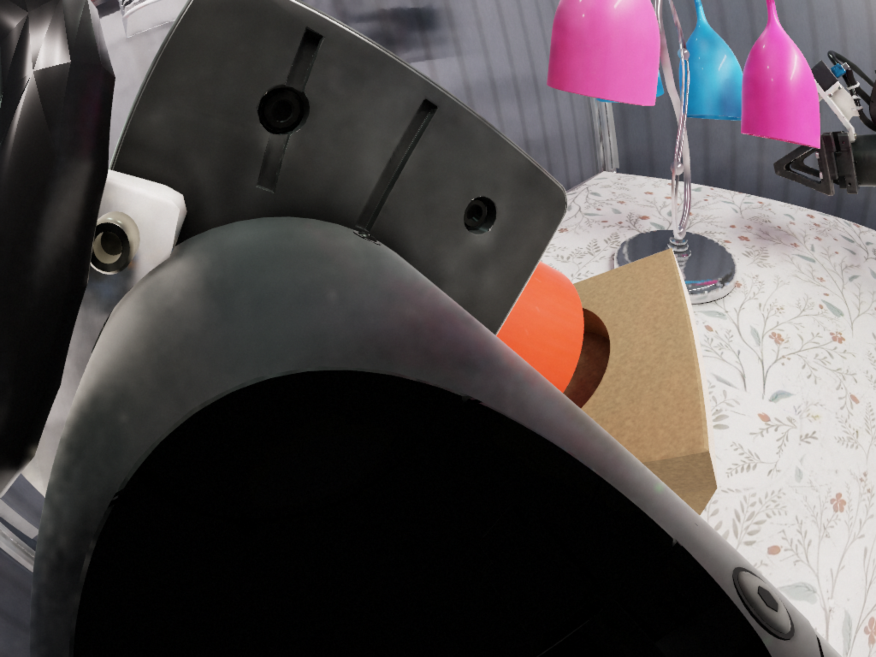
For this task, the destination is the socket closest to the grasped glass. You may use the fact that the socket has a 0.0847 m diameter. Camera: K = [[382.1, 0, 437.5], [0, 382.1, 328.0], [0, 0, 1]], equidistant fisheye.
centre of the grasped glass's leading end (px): [516, 346]
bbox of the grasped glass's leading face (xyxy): [464, 267, 584, 432]

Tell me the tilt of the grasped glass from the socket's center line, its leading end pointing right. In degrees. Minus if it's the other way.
+22
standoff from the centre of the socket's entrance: 15.8 mm
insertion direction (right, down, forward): [0.62, 0.65, 0.43]
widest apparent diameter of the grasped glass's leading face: 172 px
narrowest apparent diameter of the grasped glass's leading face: 110 px
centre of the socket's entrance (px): [531, 367]

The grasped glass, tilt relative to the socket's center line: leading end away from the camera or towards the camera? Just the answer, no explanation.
away

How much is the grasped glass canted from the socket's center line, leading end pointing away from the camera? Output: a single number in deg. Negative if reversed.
+7
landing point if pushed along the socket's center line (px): [532, 366]
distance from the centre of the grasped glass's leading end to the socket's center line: 0.8 mm
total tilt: 23°
